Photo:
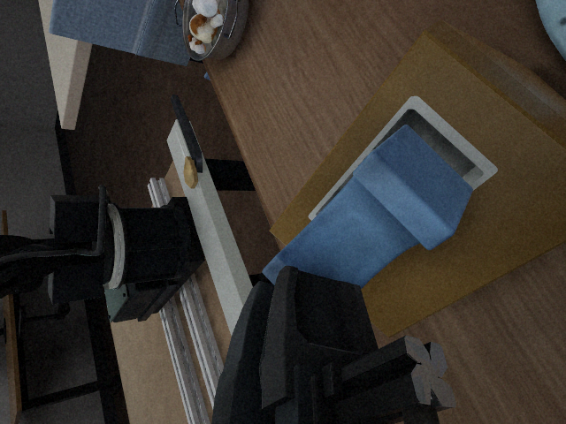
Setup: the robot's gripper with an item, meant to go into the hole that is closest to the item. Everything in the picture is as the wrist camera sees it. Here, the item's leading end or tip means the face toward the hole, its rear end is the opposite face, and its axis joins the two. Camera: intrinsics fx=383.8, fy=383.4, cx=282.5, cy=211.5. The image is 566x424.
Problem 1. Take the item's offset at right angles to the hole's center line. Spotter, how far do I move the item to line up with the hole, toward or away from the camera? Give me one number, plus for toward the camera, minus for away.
-5.0 mm

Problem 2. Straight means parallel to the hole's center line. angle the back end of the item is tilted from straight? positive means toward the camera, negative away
+4.9°

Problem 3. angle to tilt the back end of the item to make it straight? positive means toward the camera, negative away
-4.9°

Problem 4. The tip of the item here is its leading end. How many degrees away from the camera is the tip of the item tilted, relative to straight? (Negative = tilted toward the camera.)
4.9°
